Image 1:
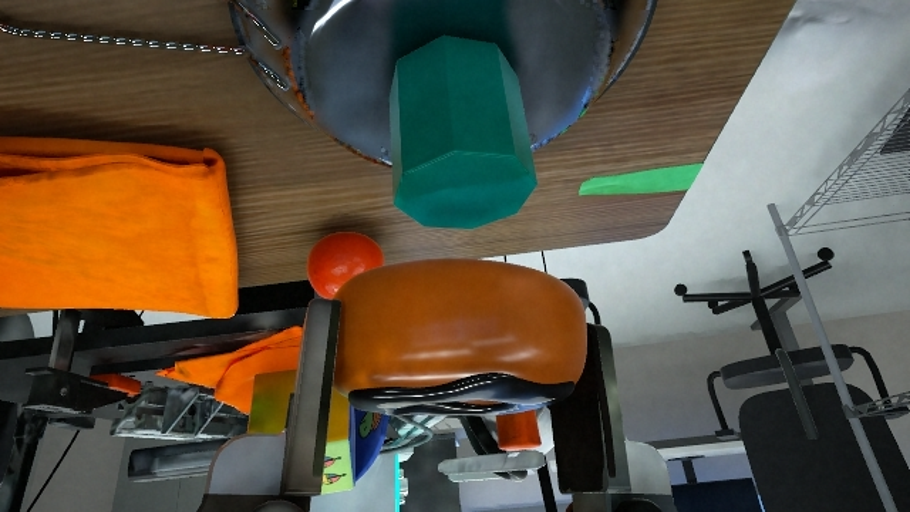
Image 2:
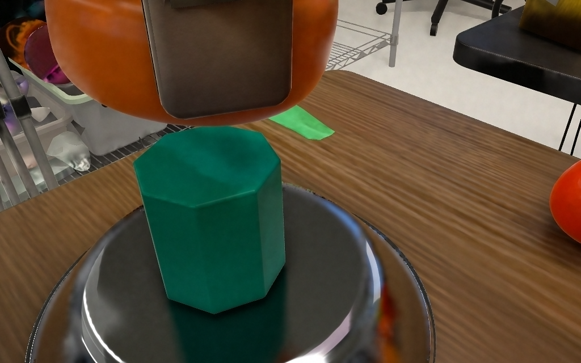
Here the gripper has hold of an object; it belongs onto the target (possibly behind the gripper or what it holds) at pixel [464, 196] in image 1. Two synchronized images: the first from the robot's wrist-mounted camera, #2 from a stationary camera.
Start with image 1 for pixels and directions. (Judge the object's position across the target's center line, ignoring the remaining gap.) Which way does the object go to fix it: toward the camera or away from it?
Away from the camera, 0.8 mm.
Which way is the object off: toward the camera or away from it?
Toward the camera, 0.8 mm.
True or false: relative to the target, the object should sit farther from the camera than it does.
True
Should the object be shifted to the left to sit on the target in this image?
No
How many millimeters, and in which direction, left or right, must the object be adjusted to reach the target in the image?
4.5 mm, right
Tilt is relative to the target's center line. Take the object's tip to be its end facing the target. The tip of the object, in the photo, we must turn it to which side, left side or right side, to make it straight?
left
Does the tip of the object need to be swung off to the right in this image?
No.
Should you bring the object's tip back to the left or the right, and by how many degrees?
The left, 6°
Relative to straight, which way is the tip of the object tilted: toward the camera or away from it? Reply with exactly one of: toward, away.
toward
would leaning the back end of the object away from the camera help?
no
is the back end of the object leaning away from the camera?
yes
